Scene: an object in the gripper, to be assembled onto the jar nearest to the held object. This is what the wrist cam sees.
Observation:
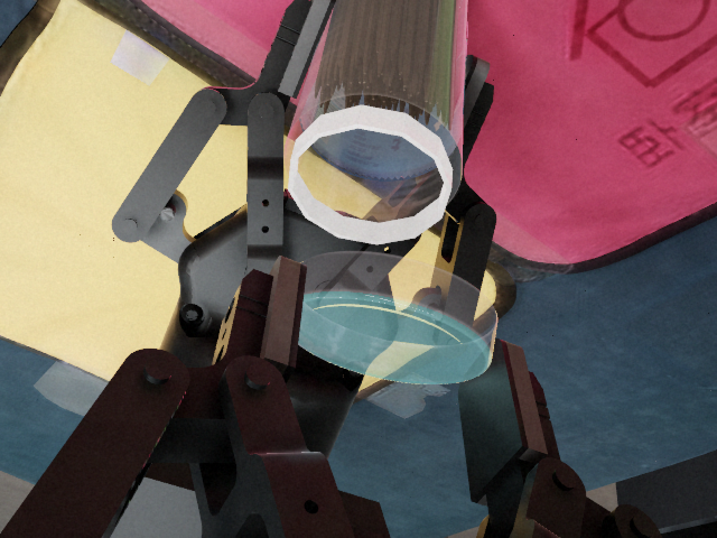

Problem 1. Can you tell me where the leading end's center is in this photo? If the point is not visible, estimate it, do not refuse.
(392, 303)

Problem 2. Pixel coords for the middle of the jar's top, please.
(368, 189)

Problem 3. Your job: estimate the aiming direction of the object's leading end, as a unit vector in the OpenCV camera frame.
[0.22, -0.87, 0.43]

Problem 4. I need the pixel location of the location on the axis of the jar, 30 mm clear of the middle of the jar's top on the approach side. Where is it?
(355, 267)

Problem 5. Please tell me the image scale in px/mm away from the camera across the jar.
2.5

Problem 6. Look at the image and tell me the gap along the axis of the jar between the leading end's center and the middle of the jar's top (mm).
40

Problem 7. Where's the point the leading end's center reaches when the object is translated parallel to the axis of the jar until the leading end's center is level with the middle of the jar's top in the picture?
(404, 195)

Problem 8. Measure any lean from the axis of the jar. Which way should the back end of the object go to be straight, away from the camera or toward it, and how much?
Toward the camera, 14 degrees.

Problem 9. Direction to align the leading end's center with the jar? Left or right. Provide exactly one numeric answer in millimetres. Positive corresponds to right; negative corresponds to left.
-11

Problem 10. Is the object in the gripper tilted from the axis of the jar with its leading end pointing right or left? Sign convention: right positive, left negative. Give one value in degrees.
5
